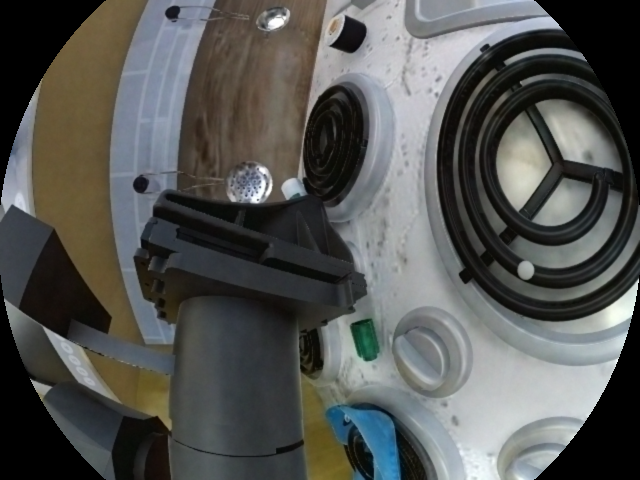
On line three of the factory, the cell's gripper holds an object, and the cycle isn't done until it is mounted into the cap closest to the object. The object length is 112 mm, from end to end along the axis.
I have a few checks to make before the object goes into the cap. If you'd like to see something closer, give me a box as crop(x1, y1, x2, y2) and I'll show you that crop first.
crop(300, 260, 400, 360)
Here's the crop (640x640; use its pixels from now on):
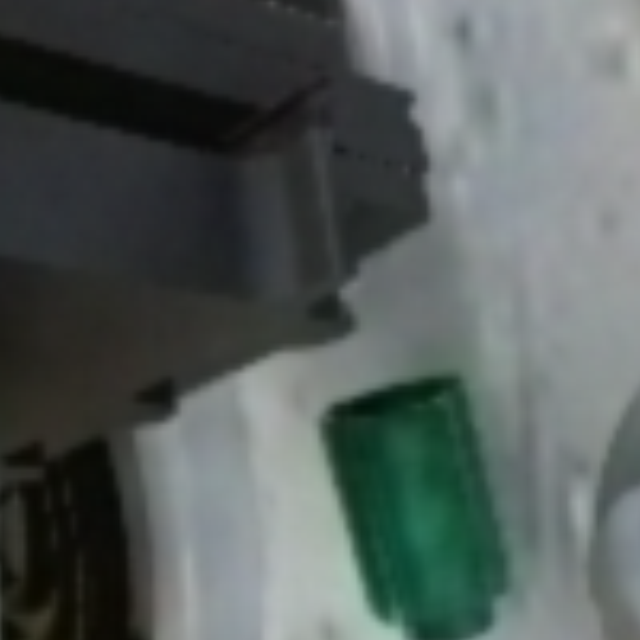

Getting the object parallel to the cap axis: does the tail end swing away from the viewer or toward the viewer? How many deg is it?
toward, 8°

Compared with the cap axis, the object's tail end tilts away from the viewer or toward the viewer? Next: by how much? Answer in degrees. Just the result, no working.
away, 8°

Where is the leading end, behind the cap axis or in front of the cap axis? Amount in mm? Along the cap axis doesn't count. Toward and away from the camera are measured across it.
Can't tell exactly from this view: somewhere between 9.0 mm in front and 6.0 mm behind. I'd look again from closer, or from another side.

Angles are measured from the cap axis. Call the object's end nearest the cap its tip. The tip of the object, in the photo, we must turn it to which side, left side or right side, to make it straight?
left

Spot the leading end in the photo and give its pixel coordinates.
(344, 337)

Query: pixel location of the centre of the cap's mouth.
(393, 397)

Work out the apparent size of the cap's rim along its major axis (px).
134 px

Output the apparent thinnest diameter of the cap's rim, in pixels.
25 px

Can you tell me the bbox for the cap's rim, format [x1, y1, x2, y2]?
[328, 377, 459, 419]

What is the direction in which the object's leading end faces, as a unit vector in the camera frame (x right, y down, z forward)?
[0.41, 0.84, -0.36]

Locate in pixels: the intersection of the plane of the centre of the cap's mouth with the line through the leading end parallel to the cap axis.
(362, 407)
